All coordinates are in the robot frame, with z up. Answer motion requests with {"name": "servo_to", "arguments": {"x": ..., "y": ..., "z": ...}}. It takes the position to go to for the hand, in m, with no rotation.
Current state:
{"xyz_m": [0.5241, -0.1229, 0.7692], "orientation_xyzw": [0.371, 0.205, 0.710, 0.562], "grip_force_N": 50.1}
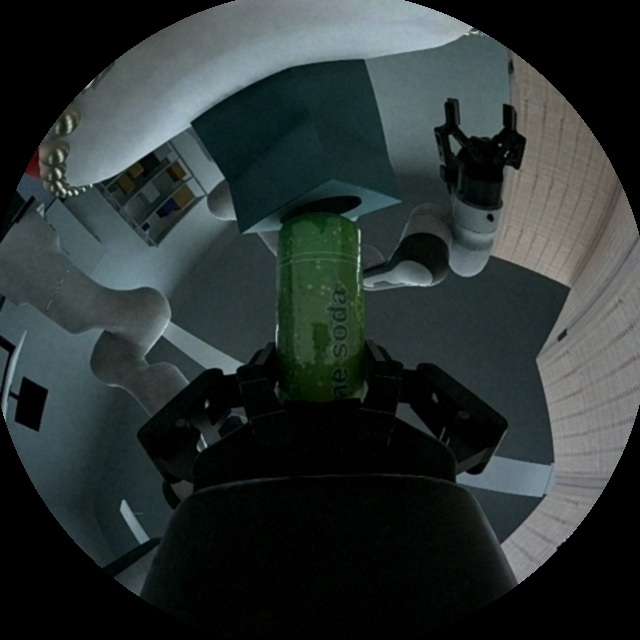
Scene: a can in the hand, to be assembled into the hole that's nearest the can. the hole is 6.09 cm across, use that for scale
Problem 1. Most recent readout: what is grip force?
50.1 N
